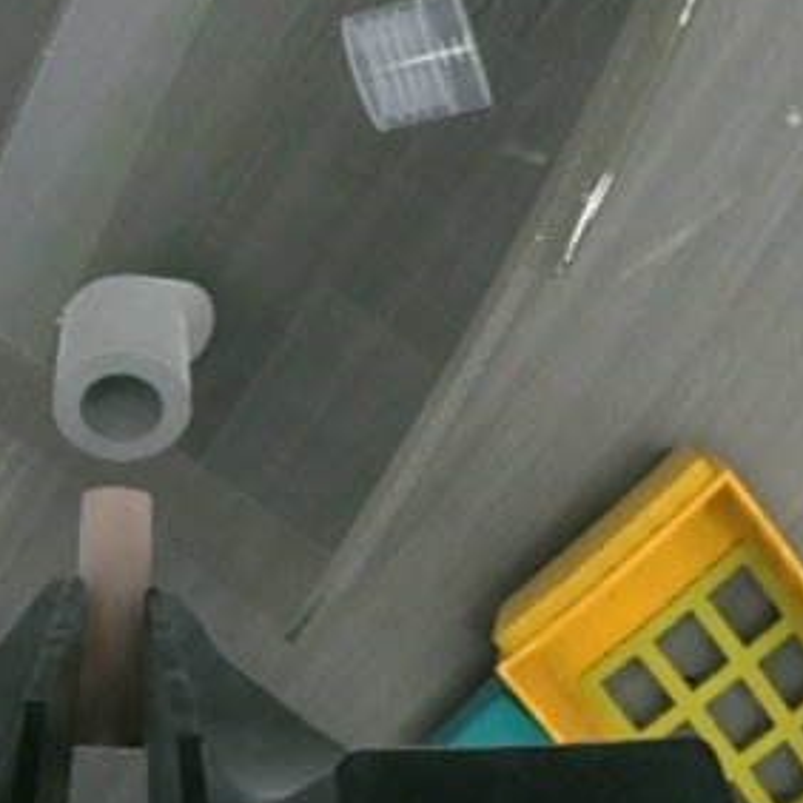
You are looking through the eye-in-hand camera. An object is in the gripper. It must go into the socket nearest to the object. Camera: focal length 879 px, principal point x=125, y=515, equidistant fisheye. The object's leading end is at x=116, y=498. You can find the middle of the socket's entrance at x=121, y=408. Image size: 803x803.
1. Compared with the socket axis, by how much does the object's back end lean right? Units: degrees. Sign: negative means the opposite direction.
-1
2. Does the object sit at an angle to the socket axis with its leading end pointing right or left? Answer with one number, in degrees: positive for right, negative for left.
1
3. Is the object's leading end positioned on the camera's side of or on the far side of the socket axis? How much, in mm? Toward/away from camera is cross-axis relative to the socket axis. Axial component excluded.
0 mm
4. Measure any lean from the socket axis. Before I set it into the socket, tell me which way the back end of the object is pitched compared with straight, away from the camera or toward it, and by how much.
Away from the camera by 30°
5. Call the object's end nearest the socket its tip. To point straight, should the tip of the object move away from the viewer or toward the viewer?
away
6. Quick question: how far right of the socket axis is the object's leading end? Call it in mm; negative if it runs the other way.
0
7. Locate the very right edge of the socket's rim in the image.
x=163, y=409
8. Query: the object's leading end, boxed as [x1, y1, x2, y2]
[82, 487, 151, 508]
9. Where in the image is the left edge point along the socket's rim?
x=79, y=407
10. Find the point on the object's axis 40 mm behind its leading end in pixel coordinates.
x=108, y=725
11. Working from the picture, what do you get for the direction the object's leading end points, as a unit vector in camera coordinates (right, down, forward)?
[0.03, -0.96, 0.28]
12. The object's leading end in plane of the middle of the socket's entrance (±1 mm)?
no
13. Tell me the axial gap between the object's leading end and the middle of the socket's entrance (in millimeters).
27 mm
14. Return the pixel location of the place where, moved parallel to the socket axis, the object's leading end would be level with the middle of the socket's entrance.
x=119, y=407
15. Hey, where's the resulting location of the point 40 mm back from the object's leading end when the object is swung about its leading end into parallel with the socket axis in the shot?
x=111, y=683
